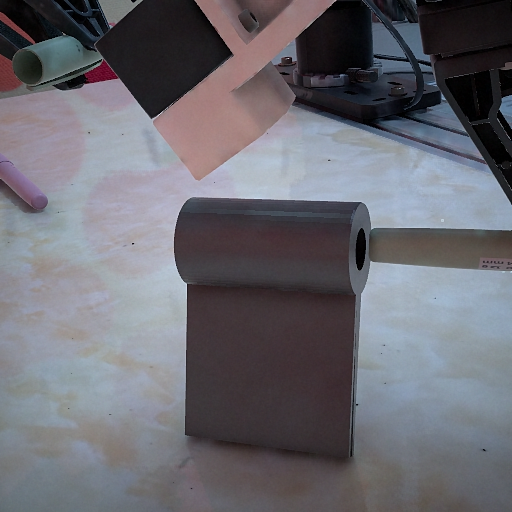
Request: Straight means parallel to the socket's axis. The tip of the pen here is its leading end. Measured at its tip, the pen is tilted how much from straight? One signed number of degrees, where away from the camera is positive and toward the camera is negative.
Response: -13°
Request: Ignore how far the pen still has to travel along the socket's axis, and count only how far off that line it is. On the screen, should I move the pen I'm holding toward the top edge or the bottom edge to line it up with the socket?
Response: bottom
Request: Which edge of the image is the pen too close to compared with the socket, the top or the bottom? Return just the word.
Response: top
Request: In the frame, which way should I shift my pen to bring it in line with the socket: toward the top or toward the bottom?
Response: bottom
